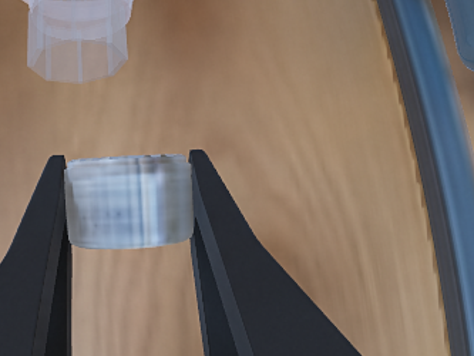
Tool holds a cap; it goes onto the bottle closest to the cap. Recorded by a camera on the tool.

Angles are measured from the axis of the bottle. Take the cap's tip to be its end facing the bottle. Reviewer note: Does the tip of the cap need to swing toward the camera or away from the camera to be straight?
The tip needs to swing 16° away from the camera.

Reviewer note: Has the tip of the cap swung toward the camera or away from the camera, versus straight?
The tip has swung 16° toward the camera.

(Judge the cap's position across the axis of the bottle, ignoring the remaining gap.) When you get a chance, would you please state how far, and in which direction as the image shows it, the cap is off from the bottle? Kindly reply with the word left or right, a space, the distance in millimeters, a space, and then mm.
right 10.3 mm

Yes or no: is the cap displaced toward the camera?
No
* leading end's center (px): (126, 157)
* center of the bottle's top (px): (77, 62)
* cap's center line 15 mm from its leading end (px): (130, 223)
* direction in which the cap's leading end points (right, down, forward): [-0.05, -1.00, 0.00]
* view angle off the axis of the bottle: 63°
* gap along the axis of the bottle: 24.0 mm
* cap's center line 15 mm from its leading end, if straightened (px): (131, 221)
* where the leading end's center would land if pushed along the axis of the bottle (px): (120, 63)
